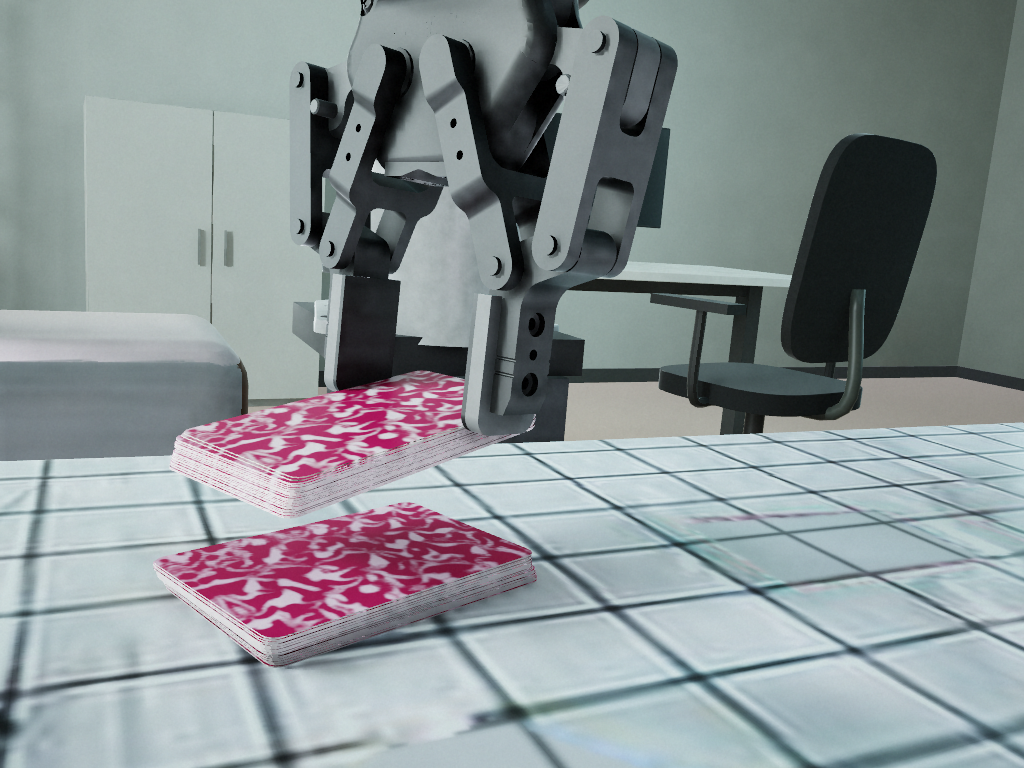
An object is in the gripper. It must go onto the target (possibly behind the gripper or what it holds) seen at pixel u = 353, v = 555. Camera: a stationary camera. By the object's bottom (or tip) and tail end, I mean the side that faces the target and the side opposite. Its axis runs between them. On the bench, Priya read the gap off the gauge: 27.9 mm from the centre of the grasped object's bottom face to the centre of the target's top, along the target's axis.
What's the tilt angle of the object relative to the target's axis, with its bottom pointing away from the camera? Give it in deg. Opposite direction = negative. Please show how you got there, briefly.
Bottom at (361, 445)
10 mm back along its center line: (358, 411)
If it were straight, that would be at (362, 411)
The difference has a component of 0.5 px towards the camera
At about 0.77 px/mm, that's 0.5 / 0.77 = 0.6 mm
Its tail end leans asin(0.6 / 10) = 3° that way, so its bottom points away from the camera
Answer: +3

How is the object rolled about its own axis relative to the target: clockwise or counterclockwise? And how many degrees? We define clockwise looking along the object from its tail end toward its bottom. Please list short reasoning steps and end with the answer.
Across its bottom, its midline runs from (220, 491) to (470, 410)
Matched to the target, that would run from (218, 490) to (472, 410)
So it's rolled about 1° counterclockwise
Answer: 1 degree counterclockwise

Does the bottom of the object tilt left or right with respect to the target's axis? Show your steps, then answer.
Bottom at (361, 445)
10 mm back along its center line: (358, 411)
If it were straight, that would be at (362, 411)
The difference has a component of 4.0 px left
At about 3.62 px/mm, that's 4.0 / 3.62 = 1.1 mm
Its tail end leans asin(1.1 / 10) = 6° that way, so its bottom points right
Answer: right

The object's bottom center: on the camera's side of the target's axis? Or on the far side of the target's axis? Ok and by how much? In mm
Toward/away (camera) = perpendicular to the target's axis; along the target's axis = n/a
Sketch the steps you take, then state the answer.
Bottom at (361, 445), target at (353, 555)
Gap along the axis ≈ 27.9 mm
Pushed straight on, it lands at (357, 539)
Its miss has a component of 16.2 px away from the camera
Scale that way ≈ 1.3 px/mm
Offset = 16.2 / 1.3 = 12.5 mm
Answer: 12.5 mm to the far side

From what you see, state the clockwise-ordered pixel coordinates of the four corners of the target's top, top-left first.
(146, 559), (407, 499), (539, 551), (270, 641)

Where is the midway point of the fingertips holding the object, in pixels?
(421, 401)

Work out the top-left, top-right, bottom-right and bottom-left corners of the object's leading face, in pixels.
(163, 466), (409, 395), (540, 426), (288, 521)

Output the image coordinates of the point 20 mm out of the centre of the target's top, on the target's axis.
(356, 485)

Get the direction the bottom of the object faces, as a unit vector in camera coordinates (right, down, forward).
[0.03, 0.97, 0.26]
